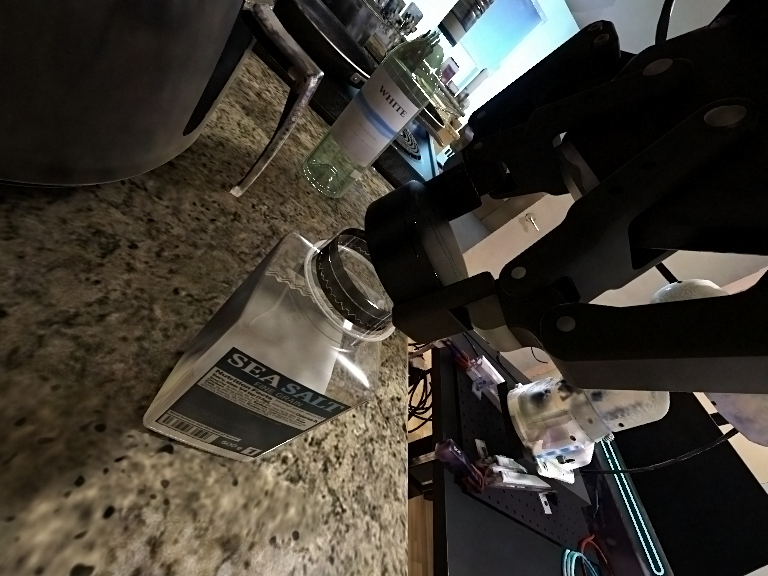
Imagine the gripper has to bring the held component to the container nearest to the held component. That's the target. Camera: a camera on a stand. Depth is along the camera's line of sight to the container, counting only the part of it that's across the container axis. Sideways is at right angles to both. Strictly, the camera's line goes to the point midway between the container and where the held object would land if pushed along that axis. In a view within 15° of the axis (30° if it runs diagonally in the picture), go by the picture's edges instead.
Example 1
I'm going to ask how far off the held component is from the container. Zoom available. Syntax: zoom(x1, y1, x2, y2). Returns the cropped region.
zoom(260, 170, 500, 410)
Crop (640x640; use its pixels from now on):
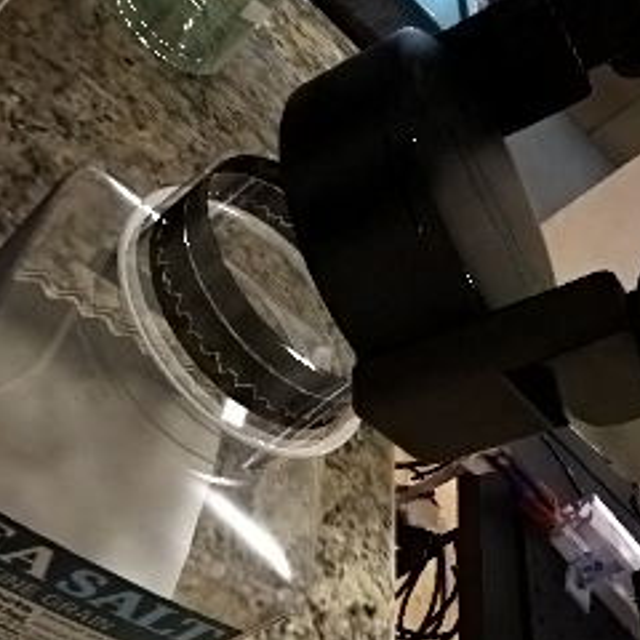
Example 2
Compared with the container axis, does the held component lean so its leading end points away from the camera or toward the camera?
Toward
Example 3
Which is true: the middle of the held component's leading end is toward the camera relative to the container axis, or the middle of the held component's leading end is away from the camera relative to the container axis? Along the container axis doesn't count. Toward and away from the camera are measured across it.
Toward
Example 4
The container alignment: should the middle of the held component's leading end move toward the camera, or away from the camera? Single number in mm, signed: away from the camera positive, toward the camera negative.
2.5
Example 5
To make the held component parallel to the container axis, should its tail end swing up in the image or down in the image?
Up
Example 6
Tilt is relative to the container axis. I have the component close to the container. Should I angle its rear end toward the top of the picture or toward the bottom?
Top
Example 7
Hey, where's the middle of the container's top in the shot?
[316, 264]
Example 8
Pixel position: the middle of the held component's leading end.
[379, 243]
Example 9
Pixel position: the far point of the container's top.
[364, 227]
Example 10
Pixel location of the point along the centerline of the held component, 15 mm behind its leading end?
[464, 206]
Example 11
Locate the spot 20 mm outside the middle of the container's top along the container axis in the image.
[402, 194]
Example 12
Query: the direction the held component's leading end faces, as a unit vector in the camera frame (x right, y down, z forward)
[-0.83, 0.34, 0.45]
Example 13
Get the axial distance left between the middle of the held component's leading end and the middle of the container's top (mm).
12.7 mm
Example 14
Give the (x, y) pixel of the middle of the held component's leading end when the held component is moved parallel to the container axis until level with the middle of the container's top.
[324, 286]
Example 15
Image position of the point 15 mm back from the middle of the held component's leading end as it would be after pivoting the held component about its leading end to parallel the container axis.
[451, 187]
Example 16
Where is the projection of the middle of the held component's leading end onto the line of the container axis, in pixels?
[369, 220]
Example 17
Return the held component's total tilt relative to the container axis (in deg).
13.7°
